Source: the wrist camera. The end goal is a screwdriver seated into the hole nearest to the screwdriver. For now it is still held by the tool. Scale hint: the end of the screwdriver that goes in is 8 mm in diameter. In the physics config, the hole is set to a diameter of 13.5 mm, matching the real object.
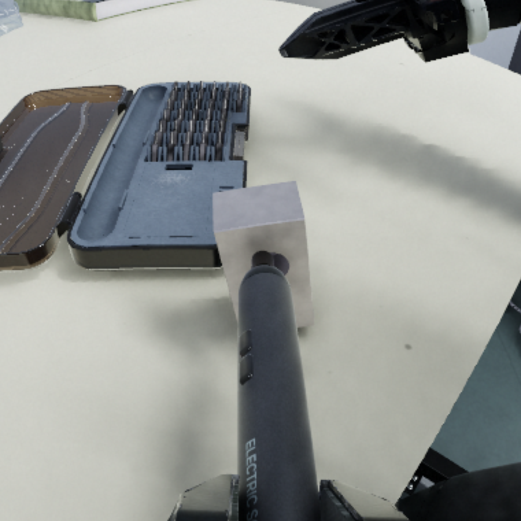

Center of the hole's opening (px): (270, 267)
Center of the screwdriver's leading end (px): (262, 259)
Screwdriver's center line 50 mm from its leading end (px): (268, 345)
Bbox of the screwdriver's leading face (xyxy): [251, 249, 273, 269]
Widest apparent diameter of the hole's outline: 38 px
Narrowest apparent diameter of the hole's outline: 29 px
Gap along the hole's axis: 1.8 mm
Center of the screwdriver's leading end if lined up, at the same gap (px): (270, 270)
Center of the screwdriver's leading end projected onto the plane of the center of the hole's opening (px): (262, 256)
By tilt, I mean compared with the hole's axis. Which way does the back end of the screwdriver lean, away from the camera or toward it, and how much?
Toward the camera, 13 degrees.
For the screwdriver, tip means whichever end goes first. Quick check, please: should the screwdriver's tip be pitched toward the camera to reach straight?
Yes
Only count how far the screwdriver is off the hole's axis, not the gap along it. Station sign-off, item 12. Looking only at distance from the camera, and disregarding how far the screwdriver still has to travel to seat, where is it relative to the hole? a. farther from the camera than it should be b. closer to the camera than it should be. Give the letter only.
b
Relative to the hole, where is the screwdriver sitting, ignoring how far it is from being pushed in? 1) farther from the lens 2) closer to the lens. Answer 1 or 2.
2
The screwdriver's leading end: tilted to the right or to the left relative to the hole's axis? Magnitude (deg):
Right, 1 degree
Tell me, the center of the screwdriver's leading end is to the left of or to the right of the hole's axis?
Left
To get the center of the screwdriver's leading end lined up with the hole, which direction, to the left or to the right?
Right
